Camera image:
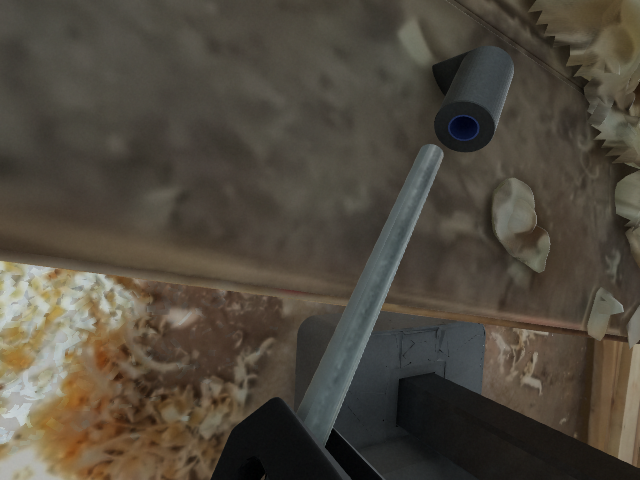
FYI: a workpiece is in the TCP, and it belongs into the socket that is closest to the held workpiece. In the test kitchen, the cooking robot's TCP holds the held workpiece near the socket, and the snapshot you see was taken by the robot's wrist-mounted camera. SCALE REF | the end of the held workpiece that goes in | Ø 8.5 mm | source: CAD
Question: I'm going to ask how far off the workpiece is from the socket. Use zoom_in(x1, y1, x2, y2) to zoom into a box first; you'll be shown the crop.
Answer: zoom_in(400, 120, 520, 240)
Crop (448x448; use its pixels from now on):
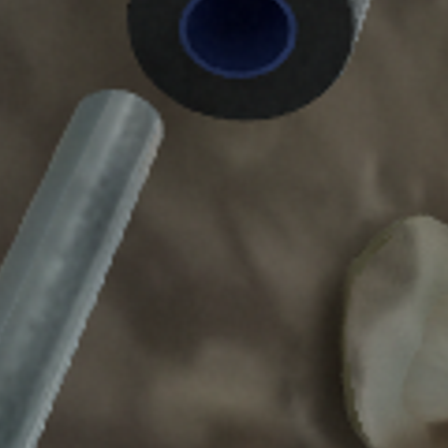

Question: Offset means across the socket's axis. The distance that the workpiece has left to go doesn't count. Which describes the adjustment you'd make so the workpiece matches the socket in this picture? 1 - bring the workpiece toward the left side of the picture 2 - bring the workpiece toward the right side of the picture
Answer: 2

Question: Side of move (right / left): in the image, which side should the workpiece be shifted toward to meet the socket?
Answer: Right

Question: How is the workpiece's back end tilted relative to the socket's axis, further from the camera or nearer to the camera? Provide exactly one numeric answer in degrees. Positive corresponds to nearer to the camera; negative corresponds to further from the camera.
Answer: -1

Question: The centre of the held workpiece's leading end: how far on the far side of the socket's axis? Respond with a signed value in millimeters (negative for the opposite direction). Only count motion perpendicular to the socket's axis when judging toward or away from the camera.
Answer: 5

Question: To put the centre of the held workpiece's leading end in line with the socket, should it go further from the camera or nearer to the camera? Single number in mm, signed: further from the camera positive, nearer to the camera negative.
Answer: -5
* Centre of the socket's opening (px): [237, 30]
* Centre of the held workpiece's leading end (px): [119, 121]
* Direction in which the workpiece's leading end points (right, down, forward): [0.41, -0.72, 0.56]
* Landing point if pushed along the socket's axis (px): [153, 45]
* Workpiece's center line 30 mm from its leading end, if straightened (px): [23, 336]
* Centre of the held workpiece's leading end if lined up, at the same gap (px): [206, 108]
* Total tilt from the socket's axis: 1°
